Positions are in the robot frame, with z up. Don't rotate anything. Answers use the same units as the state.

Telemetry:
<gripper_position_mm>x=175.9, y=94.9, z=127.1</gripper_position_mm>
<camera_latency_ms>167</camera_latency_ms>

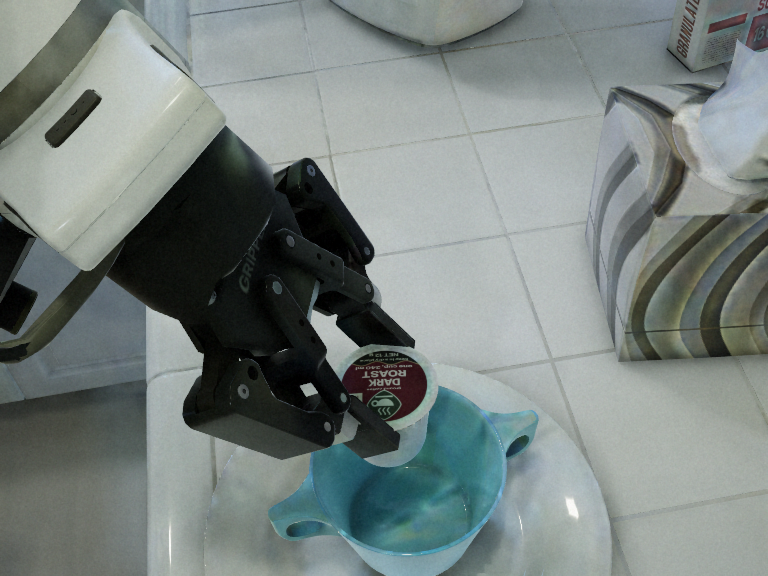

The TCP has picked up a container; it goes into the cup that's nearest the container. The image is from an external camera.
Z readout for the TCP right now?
127.1 mm
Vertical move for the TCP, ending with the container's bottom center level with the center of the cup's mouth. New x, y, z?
x=175.9, y=94.9, z=126.3
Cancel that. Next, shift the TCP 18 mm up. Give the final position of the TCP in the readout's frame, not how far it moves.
x=175.9, y=94.9, z=145.1
